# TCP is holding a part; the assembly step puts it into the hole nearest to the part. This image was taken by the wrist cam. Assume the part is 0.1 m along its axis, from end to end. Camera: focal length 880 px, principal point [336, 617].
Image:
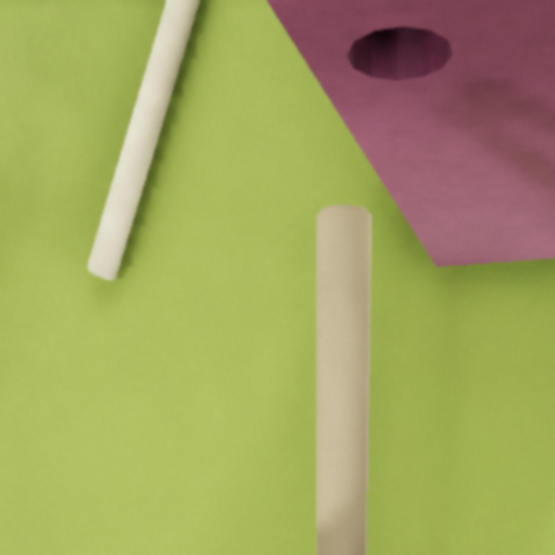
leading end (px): [344, 209]
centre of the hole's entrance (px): [399, 55]
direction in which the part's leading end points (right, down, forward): [0.01, -0.97, -0.25]
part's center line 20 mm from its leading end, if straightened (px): [344, 474]
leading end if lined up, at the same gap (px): [398, 217]
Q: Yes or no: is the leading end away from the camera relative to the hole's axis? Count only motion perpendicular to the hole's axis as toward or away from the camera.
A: no
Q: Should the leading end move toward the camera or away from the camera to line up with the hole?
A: away
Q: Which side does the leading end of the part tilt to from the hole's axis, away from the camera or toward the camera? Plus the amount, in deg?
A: toward, 7°
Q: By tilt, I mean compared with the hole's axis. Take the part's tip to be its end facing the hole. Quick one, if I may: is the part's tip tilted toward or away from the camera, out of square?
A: Toward
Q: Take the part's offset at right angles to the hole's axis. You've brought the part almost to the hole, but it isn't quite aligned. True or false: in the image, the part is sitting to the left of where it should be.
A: True
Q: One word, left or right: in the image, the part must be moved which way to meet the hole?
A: right
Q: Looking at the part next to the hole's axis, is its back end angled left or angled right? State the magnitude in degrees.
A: left, 1°
